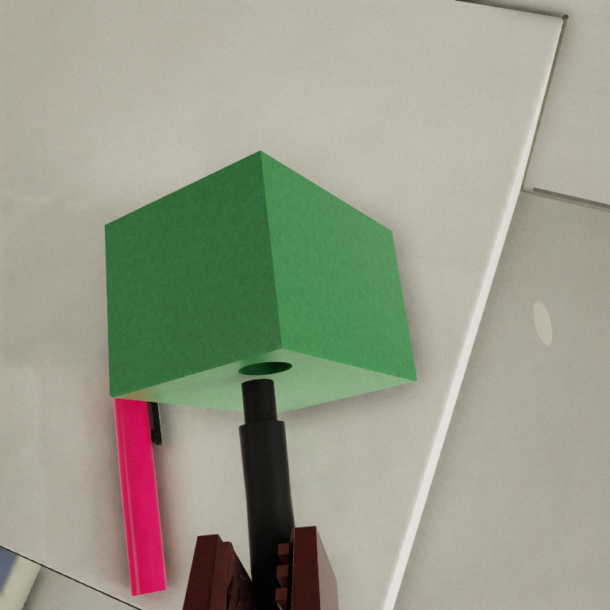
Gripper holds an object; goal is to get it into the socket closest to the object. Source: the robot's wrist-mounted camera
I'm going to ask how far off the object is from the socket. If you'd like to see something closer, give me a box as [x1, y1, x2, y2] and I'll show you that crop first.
[80, 270, 330, 520]
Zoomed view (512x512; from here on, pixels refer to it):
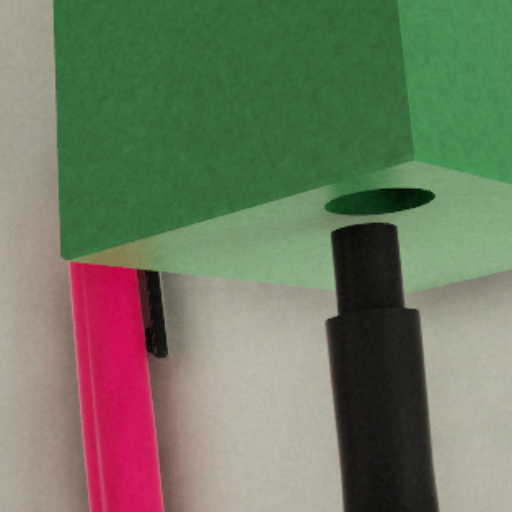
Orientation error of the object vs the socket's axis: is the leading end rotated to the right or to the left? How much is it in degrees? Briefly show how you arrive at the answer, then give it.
Leading end at [364, 230]
20 mm back along its center line: [383, 427]
If it were straight, that would be at [383, 427]
The difference has a component of 0.2 px to the right
At about 10.13 px/mm, that's 0.2 / 10.13 = 0.0 mm
Its rear end leans asin(0.0 / 20) = 0° that way
Answer: 0°
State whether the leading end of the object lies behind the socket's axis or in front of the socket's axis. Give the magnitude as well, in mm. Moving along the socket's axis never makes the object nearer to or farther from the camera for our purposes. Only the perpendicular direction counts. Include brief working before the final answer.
Leading end at [364, 230], socket at [379, 202]
Gap along the axis ≈ 2.1 mm
Pushed straight in, it lands at [362, 211]
Its miss has a component of 7.5 px away from the viewer
Scale that way ≈ 2.18 px/mm
Offset = 7.5 / 2.18 = 3.4 mm
Answer: behind, 3.4 mm
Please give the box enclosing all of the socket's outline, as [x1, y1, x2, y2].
[323, 187, 435, 215]
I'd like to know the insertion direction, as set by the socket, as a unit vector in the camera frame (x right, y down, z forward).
[-0.12, -0.94, 0.31]
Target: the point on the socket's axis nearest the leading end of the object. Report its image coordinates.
[381, 221]
